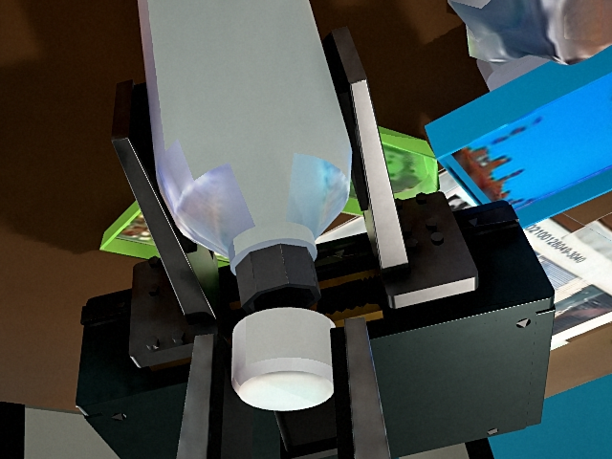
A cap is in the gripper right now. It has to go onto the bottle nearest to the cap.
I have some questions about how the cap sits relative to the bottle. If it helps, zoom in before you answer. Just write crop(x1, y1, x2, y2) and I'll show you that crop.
crop(200, 260, 370, 430)
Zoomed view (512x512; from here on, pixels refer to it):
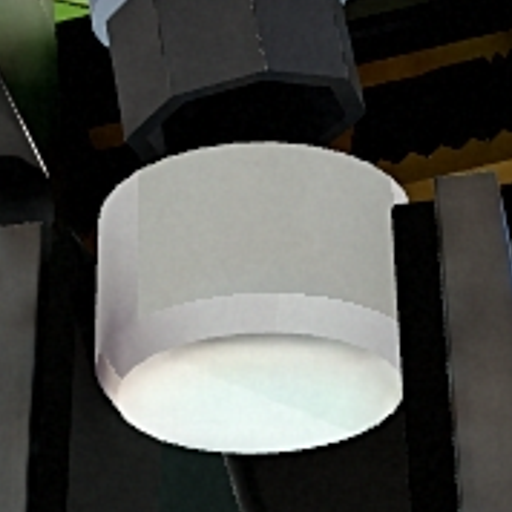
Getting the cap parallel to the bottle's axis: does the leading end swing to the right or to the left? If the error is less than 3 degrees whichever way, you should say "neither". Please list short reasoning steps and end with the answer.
Leading end at (255,223)
10 mm back along its center line: (259,354)
If it were straight, that would be at (281,359)
The difference has a component of 20.8 px to the left
At about 14.84 px/mm, that's 20.8 / 14.84 = 1.4 mm
Its rear end leans asin(1.4 / 10) = 8° that way, so its leading end points to the right
Answer: Left
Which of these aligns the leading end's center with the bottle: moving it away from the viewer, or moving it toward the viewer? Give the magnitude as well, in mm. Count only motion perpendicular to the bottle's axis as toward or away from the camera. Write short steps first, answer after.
Leading end at (255,223), bottle at (247,126)
Gap along the axis ≈ 5.2 mm
Pushed straight on, it lands at (242,155)
Its miss has a component of 27.2 px away from the viewer
Scale that way ≈ 5.72 px/mm
Offset = 27.2 / 5.72 = 4.8 mm
Answer: Toward, 4.8 mm
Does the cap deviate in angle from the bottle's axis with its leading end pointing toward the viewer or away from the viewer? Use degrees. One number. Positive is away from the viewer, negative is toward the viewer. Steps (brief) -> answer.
If it were straight, the cap would be seen about 69° from end-on
It's seen about 61° from end-on
Its rear end leans 69 - 61 = 8° toward the viewer, so its leading end points away from the viewer
Answer: +8
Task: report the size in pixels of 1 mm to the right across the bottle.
14.4
